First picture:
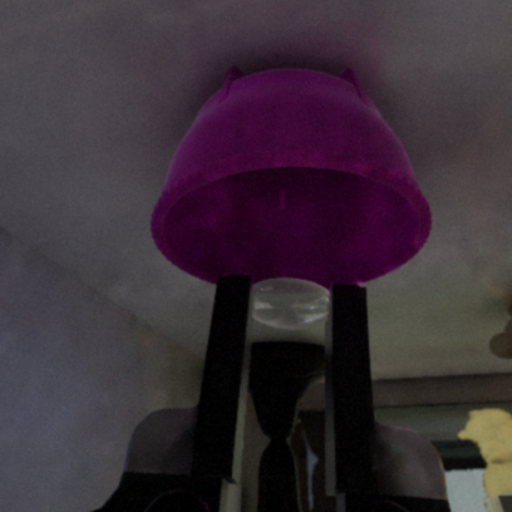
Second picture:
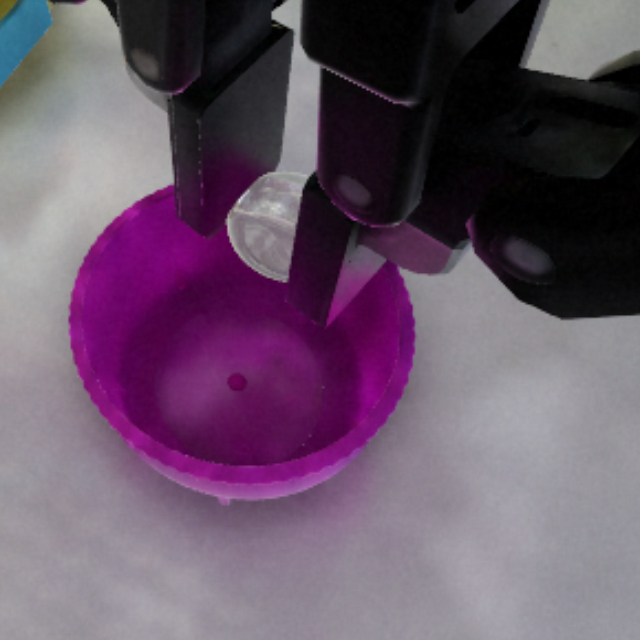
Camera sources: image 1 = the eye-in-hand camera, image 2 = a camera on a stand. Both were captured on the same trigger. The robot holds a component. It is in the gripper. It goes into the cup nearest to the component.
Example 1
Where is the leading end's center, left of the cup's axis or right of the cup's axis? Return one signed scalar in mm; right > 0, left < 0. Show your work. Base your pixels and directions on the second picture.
Leading end at x=287, y=232, cup at x=233, y=304
Gap along the axis ≈ 5.0 mm
Pushed straight in, it lands at x=287, y=247
Its miss has a component of 54.2 px right
Scale that way ≈ 5.76 px/mm
Offset = 54.2 / 5.76 = 9.4 mm
=> 9.4
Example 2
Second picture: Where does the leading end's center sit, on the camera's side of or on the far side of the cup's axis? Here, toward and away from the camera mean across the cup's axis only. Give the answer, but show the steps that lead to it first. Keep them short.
The second picture: leading end at x=287, y=232, cup at x=233, y=304
The first picture: leading end at x=289, y=293, cup at x=290, y=243
Let g be the gap along the axis, d the offset away from the second picture's camera, and s the offset to the right in the second picture
s ≈ 9.4 mm
In the second picture it looks 12.5 mm out along the axis: 0.48 g + 0.88 d - 0.06 s = 12.5
In the first picture it looks 11.5 mm out along the axis: 0.89 g + 0.37 d + 0.27 s = 11.5
Solving: g = 5.0 mm, d = 12.1 mm
=> Far side
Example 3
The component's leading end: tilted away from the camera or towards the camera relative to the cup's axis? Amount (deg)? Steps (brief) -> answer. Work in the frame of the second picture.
Leading end at x=287, y=232
10 mm back along its center line: x=291, y=201
If it were straight, that would be at x=289, y=199
The difference has a component of 2.5 px towards the camera
At about 4.83 px/mm, that's 2.5 / 4.83 = 0.5 mm
Its rear end leans asin(0.5 / 10) = 3° that way, so its leading end points away from the camera
=> 3° away
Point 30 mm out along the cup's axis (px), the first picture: x=294, y=396
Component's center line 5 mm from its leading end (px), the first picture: x=288, y=313
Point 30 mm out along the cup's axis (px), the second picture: x=227, y=205
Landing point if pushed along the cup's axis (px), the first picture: x=289, y=273
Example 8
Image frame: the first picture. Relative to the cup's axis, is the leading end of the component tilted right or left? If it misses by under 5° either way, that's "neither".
neither
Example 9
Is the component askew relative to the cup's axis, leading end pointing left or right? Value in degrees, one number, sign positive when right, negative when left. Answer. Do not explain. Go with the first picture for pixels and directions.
4
